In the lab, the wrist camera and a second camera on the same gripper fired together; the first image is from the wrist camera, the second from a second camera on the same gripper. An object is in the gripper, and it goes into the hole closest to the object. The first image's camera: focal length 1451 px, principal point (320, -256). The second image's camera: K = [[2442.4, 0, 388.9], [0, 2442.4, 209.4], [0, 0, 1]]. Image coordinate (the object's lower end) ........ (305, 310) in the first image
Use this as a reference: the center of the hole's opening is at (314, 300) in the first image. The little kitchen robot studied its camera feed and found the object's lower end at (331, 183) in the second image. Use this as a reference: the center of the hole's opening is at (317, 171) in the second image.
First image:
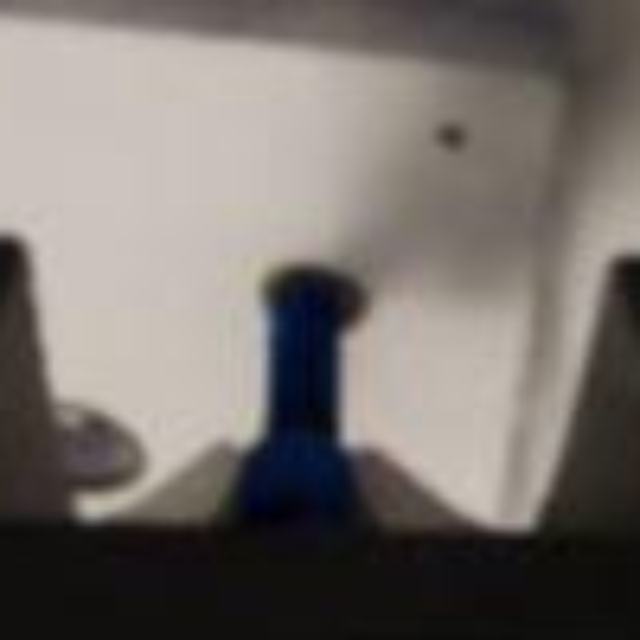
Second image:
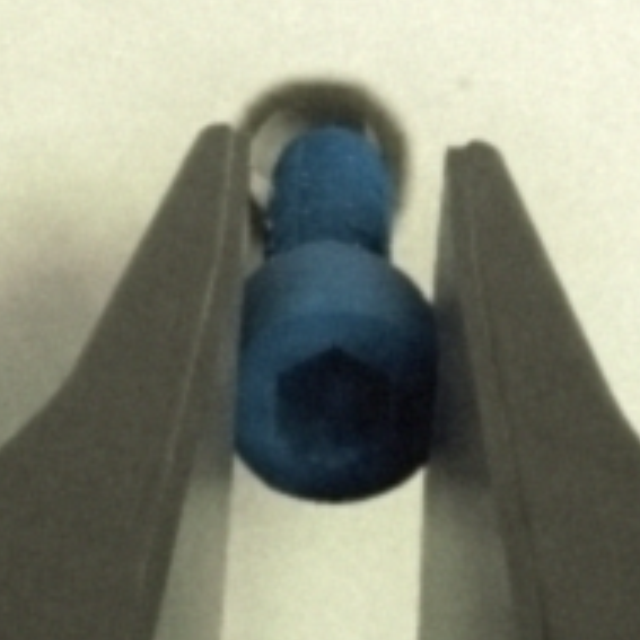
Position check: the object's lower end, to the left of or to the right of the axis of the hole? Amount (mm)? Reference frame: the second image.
0.6 mm right
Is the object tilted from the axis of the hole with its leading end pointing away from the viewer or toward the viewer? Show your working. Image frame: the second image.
Leading end at (331, 183)
20 mm back along its center line: (332, 339)
If it were straight, that would be at (371, 290)
The difference has a component of 34.6 px away from the viewer
At about 16.31 px/mm, that's 34.6 / 16.31 = 2.1 mm
Its back end leans asin(2.1 / 20) = 6° that way, so its leading end points toward the viewer
Final answer: toward
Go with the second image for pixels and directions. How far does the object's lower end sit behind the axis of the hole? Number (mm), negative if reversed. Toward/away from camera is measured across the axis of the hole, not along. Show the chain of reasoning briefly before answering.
The second image: leading end at (331, 183), hole at (317, 171)
The first image: leading end at (305, 310), hole at (314, 300)
Let g be the gap along the axis, d the offset away from the second image's camera, and s the offset to the right in the second image
s ≈ 0.6 mm
In the second image it looks 1.0 mm out along the axis: 0.32 g + 0.95 d - 0.01 s = 1.0
In the first image it looks 1.2 mm out along the axis: 0.82 g - 0.51 d + 0.25 s = 1.2
Solving: g = 1.6 mm, d = 0.5 mm
Final answer: 0.5
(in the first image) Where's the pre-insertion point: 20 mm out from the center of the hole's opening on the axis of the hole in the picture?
(287, 474)
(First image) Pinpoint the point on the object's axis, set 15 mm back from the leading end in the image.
(300, 426)
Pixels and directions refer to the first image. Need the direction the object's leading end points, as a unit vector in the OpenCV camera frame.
[0.03, -0.43, 0.90]
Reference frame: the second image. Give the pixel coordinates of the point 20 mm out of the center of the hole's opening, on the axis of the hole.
(355, 276)
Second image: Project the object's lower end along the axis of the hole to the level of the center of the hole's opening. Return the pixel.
(328, 175)
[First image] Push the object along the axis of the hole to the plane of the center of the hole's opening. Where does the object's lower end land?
(307, 298)
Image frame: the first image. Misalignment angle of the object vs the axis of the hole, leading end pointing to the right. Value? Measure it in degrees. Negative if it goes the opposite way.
-5
